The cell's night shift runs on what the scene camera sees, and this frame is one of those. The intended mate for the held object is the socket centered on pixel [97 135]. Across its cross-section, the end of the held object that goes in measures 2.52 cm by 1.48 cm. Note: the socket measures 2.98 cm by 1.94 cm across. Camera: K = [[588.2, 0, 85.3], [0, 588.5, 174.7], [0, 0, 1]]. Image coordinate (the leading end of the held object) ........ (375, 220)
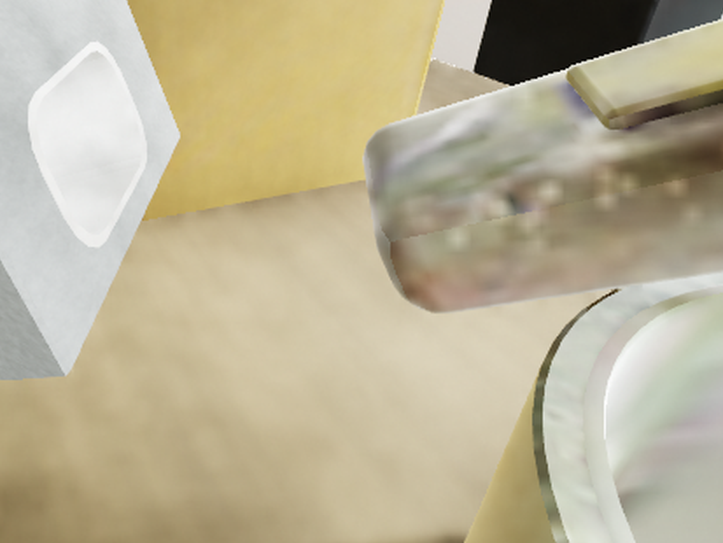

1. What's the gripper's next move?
Swing the held object's tail end 4.1° toward the bottom of the picture and 2.5° to the far side, pivoting on its leading end. Roll it 6.8° clockwise, as seen from its tail end. Shift the held object 18.8 mm toward the top of the picture and 7.7 mm to the near side. Then slide it straight in.
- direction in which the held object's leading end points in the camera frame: [-0.81, 0.29, 0.50]
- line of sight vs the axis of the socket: 64.0°
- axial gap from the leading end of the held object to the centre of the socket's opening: 31.1 mm
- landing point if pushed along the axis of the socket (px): (149, 258)
